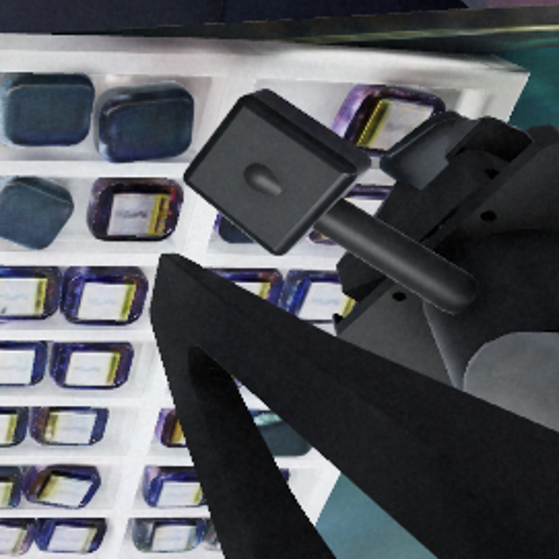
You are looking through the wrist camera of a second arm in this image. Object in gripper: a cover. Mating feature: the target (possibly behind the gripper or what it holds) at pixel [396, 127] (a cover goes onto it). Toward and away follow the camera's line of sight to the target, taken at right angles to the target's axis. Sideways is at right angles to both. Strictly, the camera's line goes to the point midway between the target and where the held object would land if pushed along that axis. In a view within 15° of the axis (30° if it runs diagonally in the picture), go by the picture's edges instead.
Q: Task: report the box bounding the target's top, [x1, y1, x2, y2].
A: [356, 98, 436, 154]
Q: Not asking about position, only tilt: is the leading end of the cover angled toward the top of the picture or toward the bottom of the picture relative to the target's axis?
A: up
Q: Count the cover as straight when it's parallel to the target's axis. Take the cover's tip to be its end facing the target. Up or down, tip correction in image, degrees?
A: Down 5°
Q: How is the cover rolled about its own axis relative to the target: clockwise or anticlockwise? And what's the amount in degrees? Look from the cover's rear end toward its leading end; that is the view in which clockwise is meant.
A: clockwise, 24 degrees
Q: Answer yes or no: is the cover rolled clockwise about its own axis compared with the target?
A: yes
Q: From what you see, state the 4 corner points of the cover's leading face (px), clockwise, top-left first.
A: (369, 163), (446, 102), (493, 142), (418, 196)
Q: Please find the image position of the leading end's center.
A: (431, 152)
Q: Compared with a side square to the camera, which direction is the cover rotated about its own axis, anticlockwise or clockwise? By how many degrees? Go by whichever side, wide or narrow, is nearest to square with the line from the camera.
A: anticlockwise, 1 degree
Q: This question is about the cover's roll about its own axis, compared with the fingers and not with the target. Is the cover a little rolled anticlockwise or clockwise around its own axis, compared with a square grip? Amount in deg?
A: clockwise, 16 degrees
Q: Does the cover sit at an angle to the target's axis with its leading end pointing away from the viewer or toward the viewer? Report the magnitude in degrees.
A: toward, 11 degrees
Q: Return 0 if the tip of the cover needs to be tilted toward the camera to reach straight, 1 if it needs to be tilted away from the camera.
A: 1
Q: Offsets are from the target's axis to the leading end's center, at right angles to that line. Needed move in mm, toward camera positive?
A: -3.3 mm
